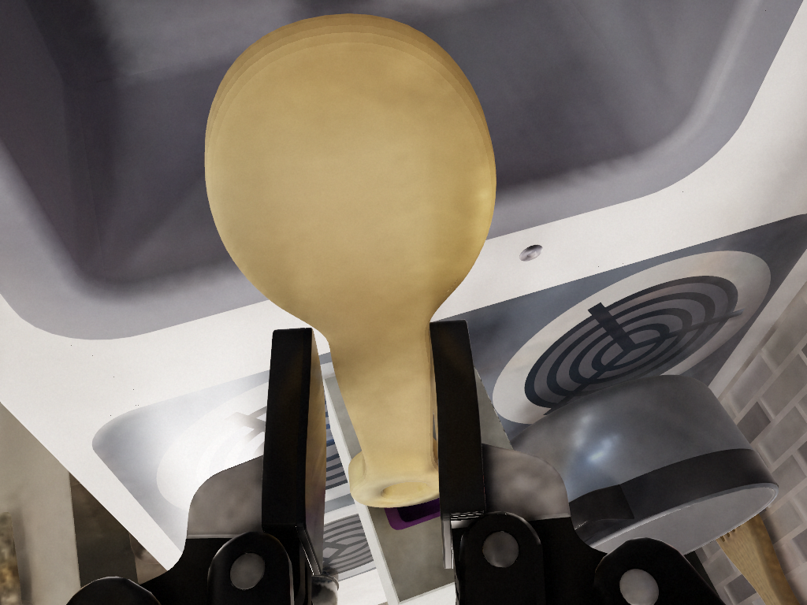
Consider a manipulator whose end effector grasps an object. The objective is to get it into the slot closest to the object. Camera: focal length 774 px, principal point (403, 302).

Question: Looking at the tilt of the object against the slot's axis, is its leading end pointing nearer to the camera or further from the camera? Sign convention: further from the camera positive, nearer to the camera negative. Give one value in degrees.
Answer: 1
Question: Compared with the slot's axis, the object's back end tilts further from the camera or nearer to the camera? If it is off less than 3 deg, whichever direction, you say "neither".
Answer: neither
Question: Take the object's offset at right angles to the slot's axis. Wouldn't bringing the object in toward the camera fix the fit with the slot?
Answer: No
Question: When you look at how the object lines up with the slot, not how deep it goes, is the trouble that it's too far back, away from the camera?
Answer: No
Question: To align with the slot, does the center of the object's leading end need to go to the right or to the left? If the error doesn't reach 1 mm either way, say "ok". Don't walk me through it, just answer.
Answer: Right
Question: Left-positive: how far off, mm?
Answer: 11.5 mm
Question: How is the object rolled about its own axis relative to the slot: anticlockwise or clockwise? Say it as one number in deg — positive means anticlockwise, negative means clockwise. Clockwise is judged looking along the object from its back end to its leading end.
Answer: -12
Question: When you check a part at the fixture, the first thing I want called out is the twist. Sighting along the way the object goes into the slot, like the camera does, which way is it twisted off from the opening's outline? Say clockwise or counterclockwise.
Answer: clockwise
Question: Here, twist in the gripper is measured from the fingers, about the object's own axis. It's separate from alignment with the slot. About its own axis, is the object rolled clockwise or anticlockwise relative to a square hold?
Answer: Anticlockwise
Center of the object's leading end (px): (405, 491)
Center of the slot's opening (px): (446, 487)
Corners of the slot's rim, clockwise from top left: (389, 486), (487, 453), (503, 489), (402, 524)
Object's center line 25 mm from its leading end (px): (401, 459)
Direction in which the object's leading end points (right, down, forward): [0.05, 0.54, 0.84]
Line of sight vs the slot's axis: 20 deg
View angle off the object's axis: 19 deg
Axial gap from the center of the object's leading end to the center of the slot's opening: 1.8 mm
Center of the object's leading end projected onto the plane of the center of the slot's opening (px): (405, 493)
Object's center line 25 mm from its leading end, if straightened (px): (407, 458)
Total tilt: 4 deg
